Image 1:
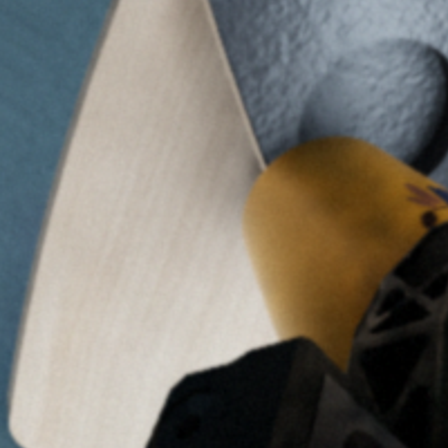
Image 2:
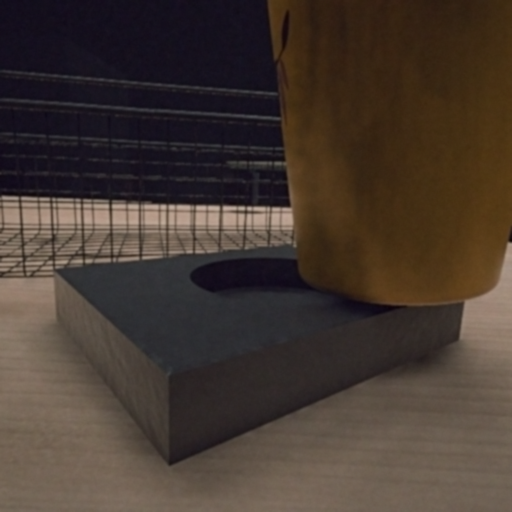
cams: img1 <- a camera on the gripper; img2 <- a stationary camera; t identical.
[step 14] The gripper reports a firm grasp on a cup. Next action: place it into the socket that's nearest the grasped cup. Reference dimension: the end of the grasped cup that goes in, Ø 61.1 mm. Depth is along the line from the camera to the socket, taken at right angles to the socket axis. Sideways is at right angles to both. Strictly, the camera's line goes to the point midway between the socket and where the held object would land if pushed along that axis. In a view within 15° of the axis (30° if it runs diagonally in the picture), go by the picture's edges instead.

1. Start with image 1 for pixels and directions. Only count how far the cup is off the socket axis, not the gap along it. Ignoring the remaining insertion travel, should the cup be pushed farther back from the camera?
No.
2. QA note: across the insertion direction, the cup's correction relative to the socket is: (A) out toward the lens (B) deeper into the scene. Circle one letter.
A
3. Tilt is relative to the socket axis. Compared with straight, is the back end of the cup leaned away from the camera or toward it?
Toward the camera
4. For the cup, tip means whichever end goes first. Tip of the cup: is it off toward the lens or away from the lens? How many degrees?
Away from the lens, 3°
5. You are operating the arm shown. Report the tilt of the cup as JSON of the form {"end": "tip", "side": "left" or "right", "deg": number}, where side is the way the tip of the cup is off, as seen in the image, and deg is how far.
{"end": "tip", "side": "left", "deg": 3}
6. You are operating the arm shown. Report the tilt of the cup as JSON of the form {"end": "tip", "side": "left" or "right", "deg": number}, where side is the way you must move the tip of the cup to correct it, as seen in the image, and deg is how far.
{"end": "tip", "side": "right", "deg": 3}
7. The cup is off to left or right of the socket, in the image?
Left
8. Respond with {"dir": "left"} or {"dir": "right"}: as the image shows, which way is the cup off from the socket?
{"dir": "left"}
